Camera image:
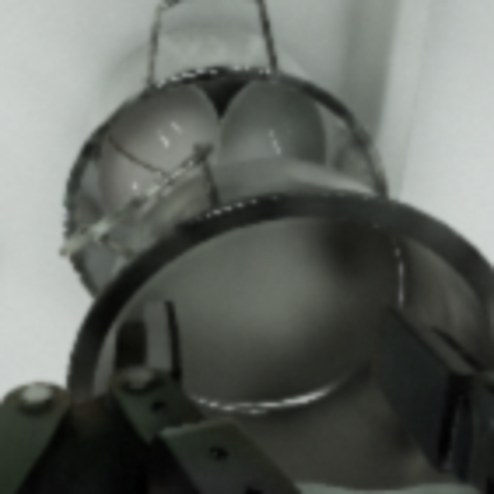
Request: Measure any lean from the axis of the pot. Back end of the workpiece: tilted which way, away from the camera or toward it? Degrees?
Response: Toward the camera, 4.2°
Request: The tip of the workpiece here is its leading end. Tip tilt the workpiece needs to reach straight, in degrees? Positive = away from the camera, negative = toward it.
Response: -4.2°
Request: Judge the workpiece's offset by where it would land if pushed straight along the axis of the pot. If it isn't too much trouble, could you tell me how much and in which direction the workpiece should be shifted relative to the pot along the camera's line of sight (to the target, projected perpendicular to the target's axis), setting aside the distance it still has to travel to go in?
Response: 16 mm toward the camera
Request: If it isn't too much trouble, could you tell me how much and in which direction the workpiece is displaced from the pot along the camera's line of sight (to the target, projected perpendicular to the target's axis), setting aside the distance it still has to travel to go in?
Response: 16 mm away from the camera
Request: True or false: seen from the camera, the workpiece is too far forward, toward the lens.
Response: False
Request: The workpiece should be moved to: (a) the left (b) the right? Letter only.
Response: a
